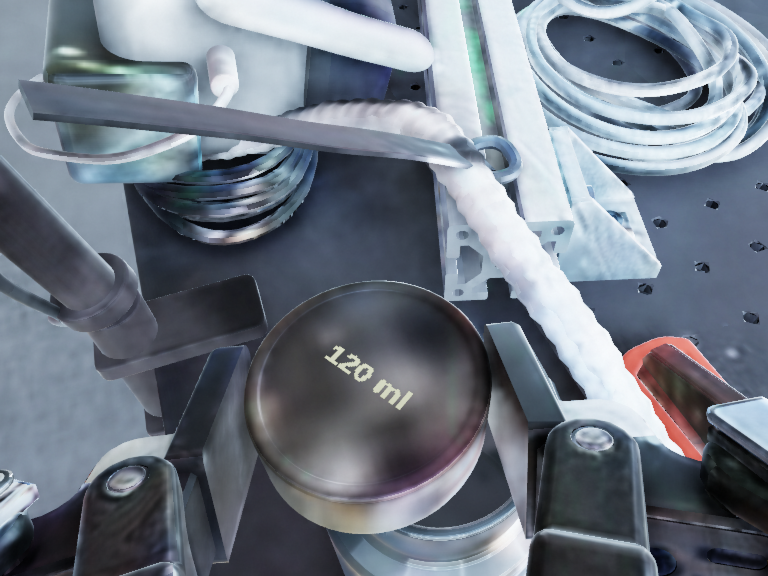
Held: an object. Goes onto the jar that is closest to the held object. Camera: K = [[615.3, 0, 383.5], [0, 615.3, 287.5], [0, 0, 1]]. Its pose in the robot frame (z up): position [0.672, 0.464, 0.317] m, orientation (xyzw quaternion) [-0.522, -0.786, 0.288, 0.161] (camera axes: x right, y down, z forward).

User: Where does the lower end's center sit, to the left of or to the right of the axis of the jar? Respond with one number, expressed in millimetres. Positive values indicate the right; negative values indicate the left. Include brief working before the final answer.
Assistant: Lower end at (373, 416), jar at (440, 427)
Gap along the axis ≈ 3.3 mm
Pushed straight on, it lands at (374, 423)
Its miss has a component of 65.6 px to the left
Scale that way ≈ 4.61 px/mm
Offset = 65.6 / 4.61 = 14.2 mm
=> -14.2
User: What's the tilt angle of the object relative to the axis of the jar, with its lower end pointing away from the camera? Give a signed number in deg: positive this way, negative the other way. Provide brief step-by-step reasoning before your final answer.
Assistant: Lower end at (373, 416)
10 mm back along its center line: (369, 392)
If it were straight, that would be at (370, 393)
The difference has a component of 1.2 px further from the camera
At about 4.42 px/mm, that's 1.2 / 4.42 = 0.3 mm
Its top leans asin(0.3 / 10) = 2° that way, so its lower end points nearer to the camera
=> -2
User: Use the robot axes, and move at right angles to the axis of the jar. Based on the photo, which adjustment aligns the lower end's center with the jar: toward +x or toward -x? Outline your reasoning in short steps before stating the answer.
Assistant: Move to the right ≈ 14.2 mm, along [-0.42, 0.91, 0.00]
Move further from the camera ≈ -1.4 mm, along [-0.91, -0.42, 0.00]
x: 14.2 × -0.42 + -1.4 × -0.91 = -4.7 mm
=> -x
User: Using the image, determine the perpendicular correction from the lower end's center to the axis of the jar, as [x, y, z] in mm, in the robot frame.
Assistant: [-4.7, 13.5, 0.0]
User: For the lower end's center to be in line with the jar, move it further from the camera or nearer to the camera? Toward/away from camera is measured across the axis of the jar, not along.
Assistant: Nearer
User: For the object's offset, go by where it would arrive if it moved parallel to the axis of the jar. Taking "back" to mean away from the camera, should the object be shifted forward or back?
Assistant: forward
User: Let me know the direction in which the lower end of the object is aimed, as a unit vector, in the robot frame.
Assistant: [0.02, 0.02, -1.00]
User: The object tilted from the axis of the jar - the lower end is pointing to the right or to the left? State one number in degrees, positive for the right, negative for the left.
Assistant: 0
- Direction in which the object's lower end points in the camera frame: [0.05, 0.64, 0.77]
